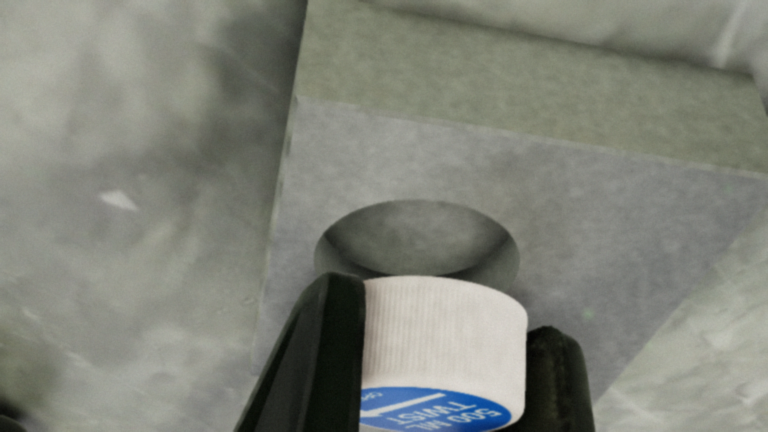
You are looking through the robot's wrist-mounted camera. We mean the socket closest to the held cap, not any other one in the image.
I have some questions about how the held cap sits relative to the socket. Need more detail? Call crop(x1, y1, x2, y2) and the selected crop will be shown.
crop(210, 2, 640, 432)
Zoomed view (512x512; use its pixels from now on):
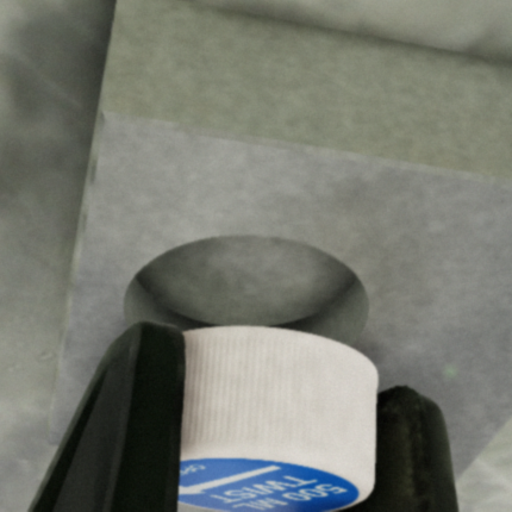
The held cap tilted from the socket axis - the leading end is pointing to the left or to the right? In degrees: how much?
3° right
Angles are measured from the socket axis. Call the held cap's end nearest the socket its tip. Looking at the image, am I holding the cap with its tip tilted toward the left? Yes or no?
No
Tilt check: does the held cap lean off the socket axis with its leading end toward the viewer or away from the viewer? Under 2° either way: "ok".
toward
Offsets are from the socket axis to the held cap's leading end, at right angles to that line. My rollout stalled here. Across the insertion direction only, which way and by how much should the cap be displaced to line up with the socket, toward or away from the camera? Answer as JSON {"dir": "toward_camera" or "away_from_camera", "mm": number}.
{"dir": "toward_camera", "mm": 2.8}
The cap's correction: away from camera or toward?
Toward the camera.
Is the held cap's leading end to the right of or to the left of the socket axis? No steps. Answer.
right
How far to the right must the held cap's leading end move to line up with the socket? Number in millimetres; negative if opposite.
-1.5
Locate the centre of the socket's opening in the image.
[245, 313]
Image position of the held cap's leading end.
[257, 371]
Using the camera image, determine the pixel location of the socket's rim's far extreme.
[246, 379]
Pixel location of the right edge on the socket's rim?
[368, 313]
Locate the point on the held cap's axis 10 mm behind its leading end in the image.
[253, 449]
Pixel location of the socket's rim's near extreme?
[245, 234]
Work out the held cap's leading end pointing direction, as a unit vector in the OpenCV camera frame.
[0.08, -0.89, 0.45]
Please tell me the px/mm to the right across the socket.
7.8
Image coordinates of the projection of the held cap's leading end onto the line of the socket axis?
[245, 359]
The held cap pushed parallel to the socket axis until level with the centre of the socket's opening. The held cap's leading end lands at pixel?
[257, 326]
